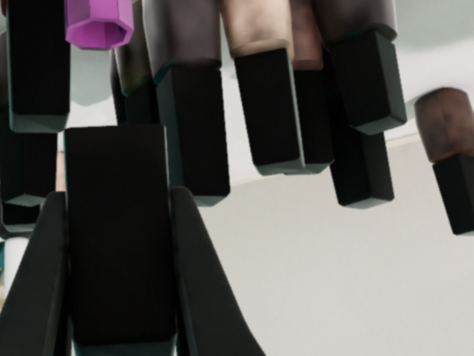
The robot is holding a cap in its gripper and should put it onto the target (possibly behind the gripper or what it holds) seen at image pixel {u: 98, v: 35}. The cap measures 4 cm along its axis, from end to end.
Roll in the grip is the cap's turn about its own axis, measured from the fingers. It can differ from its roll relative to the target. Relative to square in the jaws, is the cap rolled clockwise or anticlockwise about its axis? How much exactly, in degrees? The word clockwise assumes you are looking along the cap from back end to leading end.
1° clockwise
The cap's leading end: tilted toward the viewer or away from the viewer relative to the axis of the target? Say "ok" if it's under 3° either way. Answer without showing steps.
away
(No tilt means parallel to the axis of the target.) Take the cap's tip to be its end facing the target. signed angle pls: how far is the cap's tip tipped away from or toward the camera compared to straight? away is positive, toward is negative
+15°
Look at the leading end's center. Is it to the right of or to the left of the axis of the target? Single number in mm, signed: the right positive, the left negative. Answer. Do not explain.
2
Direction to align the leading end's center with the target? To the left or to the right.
left
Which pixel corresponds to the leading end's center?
[115, 154]
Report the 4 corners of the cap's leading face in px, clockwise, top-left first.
[62, 127], [166, 123], [161, 177], [69, 182]
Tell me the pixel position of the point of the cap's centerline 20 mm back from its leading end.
[120, 245]
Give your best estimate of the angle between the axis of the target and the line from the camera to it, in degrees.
61
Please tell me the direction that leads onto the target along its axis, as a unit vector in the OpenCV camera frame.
[-0.07, -0.92, 0.38]
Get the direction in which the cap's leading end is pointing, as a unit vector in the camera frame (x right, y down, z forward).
[-0.08, -0.80, 0.60]
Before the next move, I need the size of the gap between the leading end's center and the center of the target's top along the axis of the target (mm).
28
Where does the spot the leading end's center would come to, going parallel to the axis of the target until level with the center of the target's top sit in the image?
[108, 33]
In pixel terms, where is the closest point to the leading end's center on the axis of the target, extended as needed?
[105, 155]
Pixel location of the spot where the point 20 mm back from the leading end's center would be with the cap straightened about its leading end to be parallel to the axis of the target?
[121, 254]
